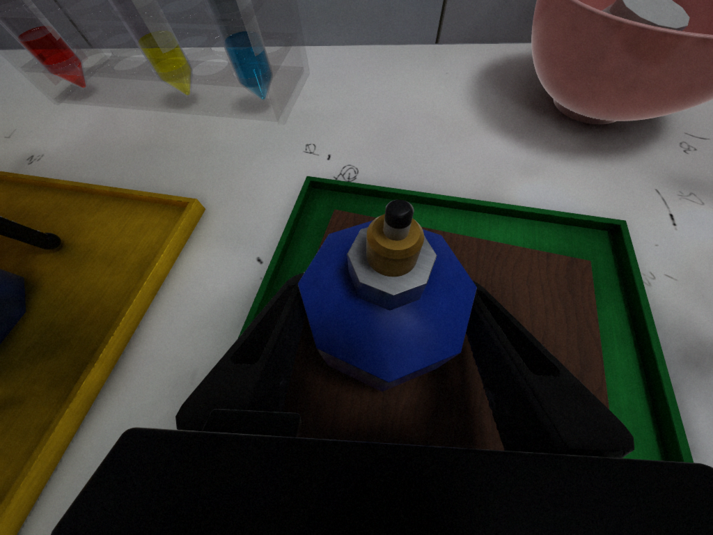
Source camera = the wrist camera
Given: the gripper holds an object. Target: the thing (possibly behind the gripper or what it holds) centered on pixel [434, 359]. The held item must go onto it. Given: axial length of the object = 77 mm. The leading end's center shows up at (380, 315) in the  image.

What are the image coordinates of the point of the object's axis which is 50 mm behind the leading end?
(390, 264)

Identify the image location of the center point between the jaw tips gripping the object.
(382, 285)

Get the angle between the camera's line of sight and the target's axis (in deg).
15°

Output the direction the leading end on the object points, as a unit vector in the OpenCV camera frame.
[0.02, 0.50, 0.87]

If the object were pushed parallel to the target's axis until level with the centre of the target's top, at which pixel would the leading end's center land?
(380, 318)

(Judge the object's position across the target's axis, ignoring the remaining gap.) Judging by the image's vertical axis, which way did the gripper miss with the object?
Up

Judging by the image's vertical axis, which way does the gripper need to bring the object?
Down

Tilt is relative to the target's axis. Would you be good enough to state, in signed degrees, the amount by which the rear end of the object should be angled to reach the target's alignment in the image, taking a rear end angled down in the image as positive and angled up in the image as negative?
+3°

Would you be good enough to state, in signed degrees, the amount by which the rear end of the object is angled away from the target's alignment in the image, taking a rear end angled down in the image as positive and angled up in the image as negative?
-3°

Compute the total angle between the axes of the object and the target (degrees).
4°
